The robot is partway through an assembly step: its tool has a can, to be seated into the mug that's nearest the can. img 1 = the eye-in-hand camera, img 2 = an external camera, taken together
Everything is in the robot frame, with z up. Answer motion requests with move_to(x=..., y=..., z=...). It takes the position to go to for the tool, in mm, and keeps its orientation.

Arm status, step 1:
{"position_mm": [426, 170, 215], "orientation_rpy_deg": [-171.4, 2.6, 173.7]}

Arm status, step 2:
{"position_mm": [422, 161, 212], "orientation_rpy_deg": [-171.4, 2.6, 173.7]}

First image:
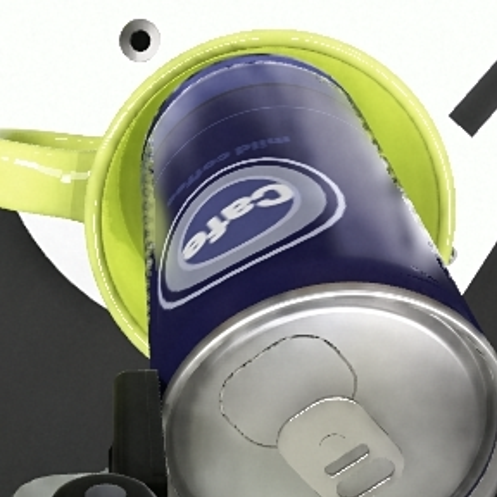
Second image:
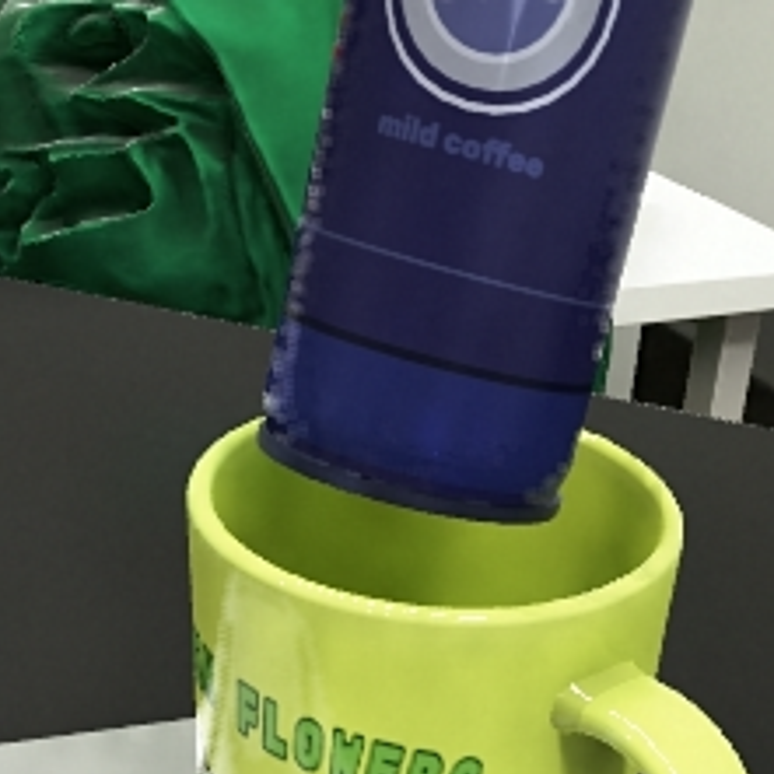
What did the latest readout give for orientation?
[-171.4, 2.6, 173.7]

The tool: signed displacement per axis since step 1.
[-4, -9, -3]

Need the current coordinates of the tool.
[422, 161, 212]
